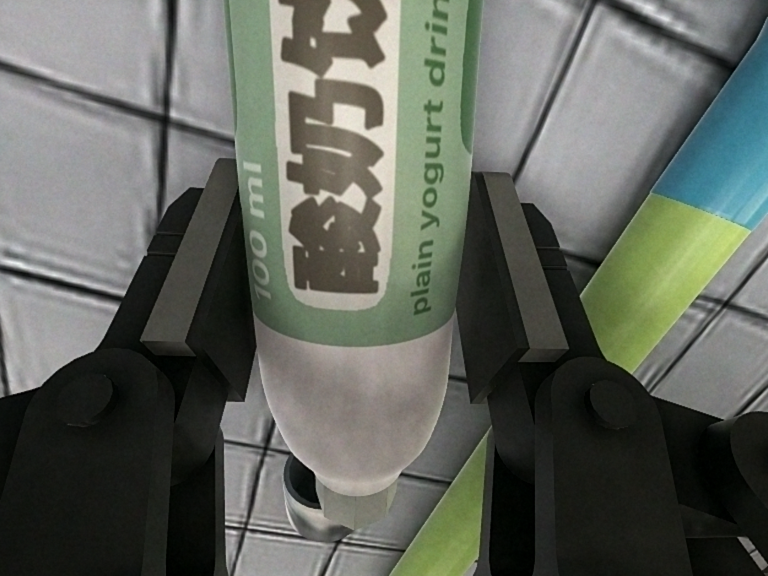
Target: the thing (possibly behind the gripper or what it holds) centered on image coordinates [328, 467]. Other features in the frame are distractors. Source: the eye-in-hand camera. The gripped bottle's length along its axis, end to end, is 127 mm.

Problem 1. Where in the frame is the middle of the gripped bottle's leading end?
(356, 490)

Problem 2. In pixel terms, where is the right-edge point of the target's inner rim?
(366, 463)

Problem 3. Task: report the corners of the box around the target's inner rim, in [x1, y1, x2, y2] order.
[289, 436, 365, 504]

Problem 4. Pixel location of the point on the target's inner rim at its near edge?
(328, 504)

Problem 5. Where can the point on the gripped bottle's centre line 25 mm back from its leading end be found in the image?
(357, 411)

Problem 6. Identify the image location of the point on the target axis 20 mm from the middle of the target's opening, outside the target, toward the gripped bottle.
(325, 415)

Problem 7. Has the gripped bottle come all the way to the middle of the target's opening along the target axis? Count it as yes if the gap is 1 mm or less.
no

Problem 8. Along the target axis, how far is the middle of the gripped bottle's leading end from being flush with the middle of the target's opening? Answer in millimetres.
5.9 mm

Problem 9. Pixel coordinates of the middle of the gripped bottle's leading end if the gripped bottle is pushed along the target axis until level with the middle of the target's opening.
(356, 505)

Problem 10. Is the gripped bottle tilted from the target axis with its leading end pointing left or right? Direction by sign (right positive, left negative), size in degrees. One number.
-1

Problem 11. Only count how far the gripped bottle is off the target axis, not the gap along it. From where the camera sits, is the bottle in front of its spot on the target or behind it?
in front

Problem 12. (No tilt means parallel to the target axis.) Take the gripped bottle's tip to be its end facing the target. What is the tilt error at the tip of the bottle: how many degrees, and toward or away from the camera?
4° toward the camera

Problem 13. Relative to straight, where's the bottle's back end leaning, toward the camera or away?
It's leaning away from the camera.

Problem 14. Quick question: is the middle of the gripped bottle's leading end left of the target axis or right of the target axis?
right
